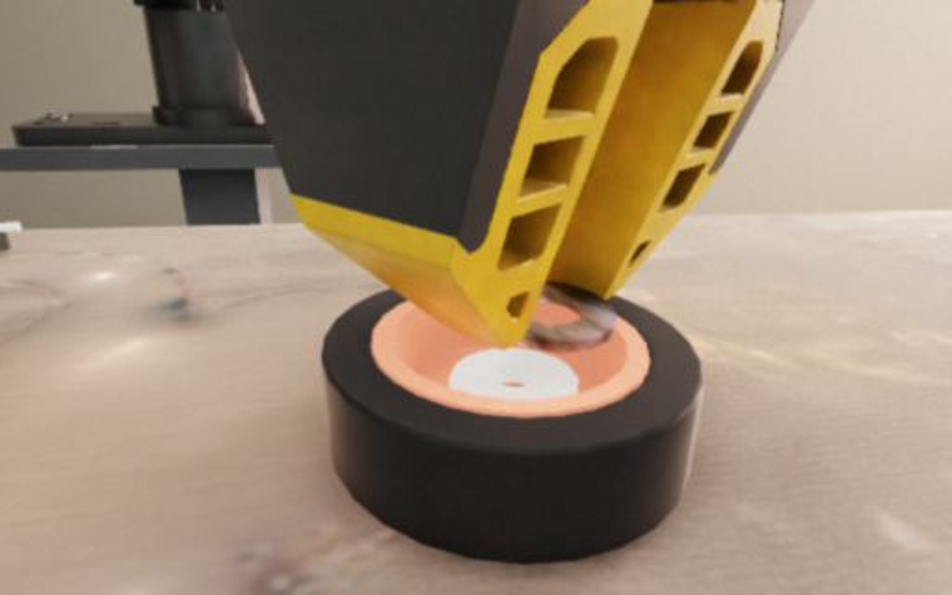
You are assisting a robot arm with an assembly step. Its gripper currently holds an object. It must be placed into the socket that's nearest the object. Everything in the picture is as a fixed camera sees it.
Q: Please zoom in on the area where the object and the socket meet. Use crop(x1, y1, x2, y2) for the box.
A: crop(250, 0, 830, 580)
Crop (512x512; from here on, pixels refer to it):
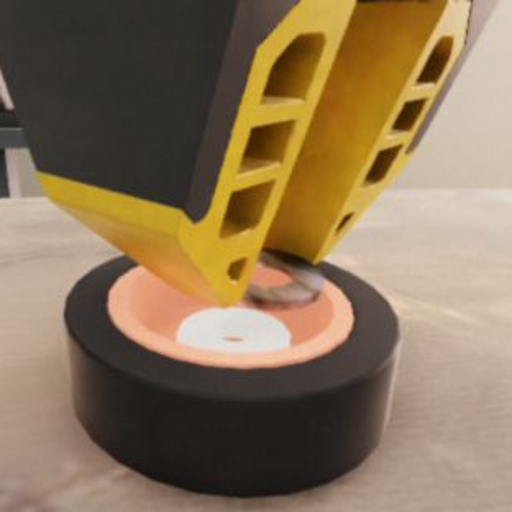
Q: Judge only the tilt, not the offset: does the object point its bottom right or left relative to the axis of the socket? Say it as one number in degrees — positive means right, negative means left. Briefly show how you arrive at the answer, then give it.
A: Bottom at (263, 280)
10 mm back along its center line: (268, 238)
If it were straight, that would be at (266, 237)
The difference has a component of 2.7 px right
At about 4.74 px/mm, that's 2.7 / 4.74 = 0.6 mm
Its upper end leans asin(0.6 / 10) = 3° that way, so its bottom points left
Answer: -3
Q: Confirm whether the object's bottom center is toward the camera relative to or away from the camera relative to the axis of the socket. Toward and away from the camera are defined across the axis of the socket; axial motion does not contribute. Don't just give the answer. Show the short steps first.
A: Bottom at (263, 280), socket at (229, 296)
Gap along the axis ≈ 1.4 mm
Pushed straight in, it lands at (263, 286)
Its miss has a component of 12.5 px away from the camera
Scale that way ≈ 1.94 px/mm
Offset = 12.5 / 1.94 = 6.4 mm
Answer: away
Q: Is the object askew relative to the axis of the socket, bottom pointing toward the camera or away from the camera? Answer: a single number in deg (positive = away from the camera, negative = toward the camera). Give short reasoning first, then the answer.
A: If it were straight, the object would be seen about 66° from end-on
It's seen about 63° from end-on
Its upper end leans 66 - 63 = 3° toward the camera, so its bottom points away from the camera
Answer: 3
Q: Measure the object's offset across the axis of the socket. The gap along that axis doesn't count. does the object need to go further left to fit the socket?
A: yes
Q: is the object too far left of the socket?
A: no
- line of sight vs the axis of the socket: 65 degrees
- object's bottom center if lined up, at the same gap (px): (229, 290)
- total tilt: 5 degrees
